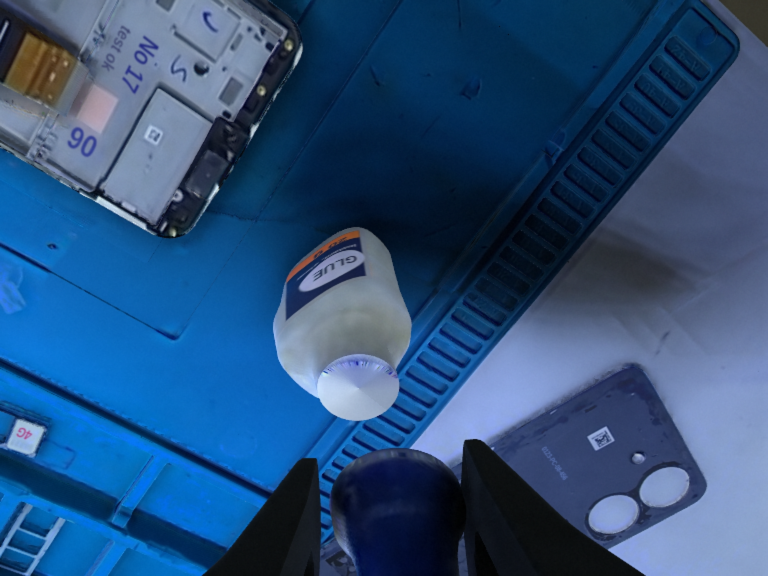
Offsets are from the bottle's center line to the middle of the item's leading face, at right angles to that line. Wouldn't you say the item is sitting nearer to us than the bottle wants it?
No
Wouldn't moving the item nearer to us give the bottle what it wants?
Yes
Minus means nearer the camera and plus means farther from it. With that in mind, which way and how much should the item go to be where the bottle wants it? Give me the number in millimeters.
-2.9 mm
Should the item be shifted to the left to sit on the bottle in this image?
Yes
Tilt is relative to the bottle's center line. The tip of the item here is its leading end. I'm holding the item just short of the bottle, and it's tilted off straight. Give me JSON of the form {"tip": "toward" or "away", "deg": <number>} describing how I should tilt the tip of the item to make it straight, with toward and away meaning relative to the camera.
{"tip": "toward", "deg": 3}
